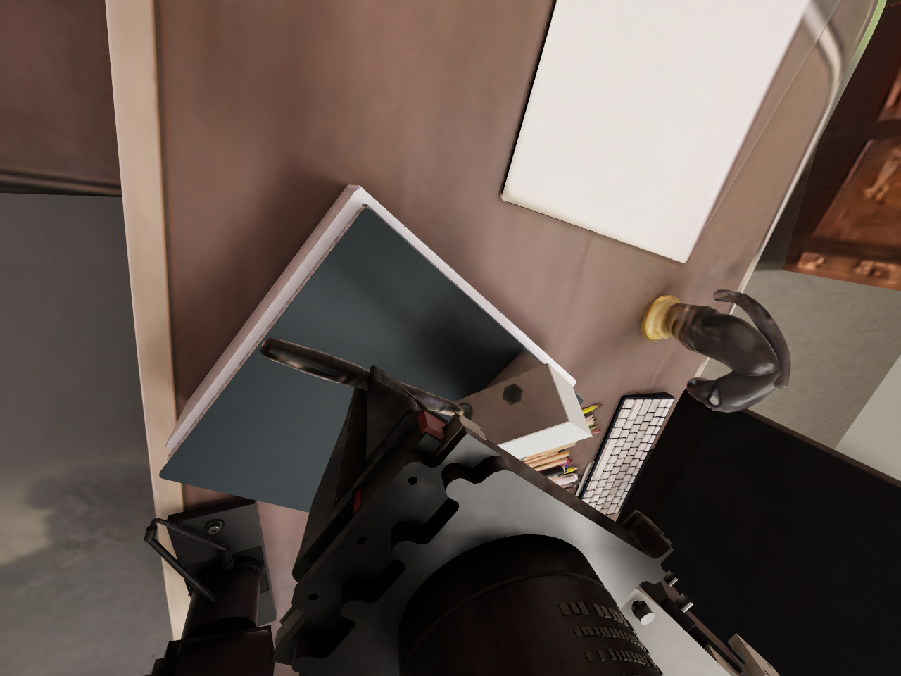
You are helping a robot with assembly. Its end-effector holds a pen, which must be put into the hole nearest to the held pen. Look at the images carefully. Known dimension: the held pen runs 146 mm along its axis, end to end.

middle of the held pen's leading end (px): (463, 412)
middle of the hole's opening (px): (463, 413)
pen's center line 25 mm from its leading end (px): (444, 406)
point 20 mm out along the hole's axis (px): (448, 407)
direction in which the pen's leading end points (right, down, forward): [0.55, 0.35, 0.76]
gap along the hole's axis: 3 mm
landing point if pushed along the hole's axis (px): (465, 413)

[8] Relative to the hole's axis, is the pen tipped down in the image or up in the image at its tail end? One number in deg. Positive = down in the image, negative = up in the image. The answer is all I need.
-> 1.2

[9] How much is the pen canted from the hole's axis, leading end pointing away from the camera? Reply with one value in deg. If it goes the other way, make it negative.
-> 0.9

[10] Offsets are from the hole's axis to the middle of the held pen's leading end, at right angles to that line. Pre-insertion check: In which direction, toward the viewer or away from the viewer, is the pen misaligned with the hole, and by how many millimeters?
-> Toward the viewer, 2 mm

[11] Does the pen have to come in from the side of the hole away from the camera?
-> No
